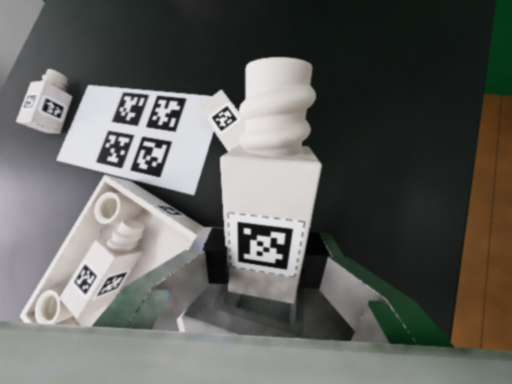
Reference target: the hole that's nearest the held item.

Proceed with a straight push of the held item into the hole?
No. Roll the held item 5 degrees clockwise, as seen from its rear end. Shift the held item 2.8 mm nearer to the camera. Then slide it straight in.
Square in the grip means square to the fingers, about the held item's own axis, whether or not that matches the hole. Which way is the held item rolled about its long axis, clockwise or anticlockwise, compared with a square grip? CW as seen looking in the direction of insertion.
Clockwise
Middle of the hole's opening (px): (264, 280)
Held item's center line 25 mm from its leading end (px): (267, 232)
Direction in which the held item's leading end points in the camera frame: [-0.03, 0.91, 0.42]
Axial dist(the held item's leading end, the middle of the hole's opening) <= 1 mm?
No
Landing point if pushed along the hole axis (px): (263, 275)
